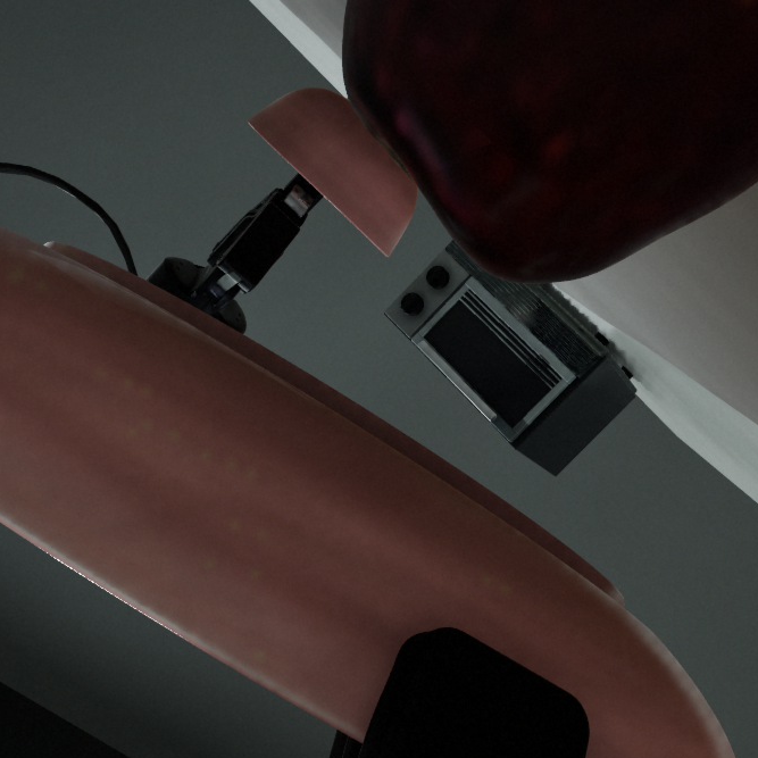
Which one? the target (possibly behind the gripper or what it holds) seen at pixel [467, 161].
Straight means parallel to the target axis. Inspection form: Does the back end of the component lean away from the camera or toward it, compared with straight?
The back end leans 15° toward the camera.

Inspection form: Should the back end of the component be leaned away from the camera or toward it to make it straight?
The back end should be leaned 15° away from the camera.

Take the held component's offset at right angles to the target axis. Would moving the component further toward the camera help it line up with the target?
Yes

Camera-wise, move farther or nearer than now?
Nearer

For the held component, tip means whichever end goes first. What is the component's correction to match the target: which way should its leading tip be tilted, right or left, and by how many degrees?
Right, 11 degrees

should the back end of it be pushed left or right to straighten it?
left
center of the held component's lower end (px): (339, 433)
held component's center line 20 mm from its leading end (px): (282, 523)
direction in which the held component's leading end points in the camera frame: [0.52, -0.84, 0.12]
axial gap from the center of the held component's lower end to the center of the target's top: 51 mm
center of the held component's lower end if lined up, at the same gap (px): (259, 383)
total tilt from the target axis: 18 degrees
